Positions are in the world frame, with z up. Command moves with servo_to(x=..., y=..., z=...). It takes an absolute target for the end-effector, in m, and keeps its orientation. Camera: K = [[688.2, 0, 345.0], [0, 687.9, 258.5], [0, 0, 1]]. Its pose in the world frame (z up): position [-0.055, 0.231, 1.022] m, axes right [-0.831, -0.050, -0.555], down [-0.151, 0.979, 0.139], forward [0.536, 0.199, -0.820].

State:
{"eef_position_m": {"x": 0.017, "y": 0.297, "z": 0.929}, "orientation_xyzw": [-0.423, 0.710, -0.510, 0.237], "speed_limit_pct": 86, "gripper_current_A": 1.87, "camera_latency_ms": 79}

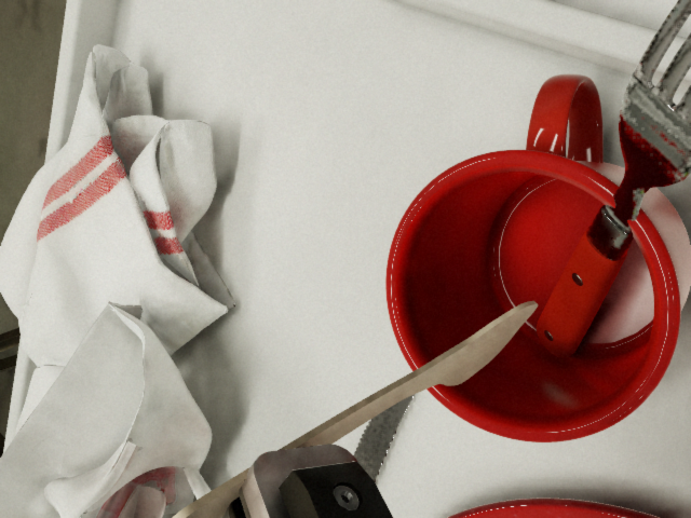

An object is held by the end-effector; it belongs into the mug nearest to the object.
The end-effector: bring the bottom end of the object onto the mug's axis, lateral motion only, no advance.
servo_to(x=0.020, y=0.291, z=0.929)
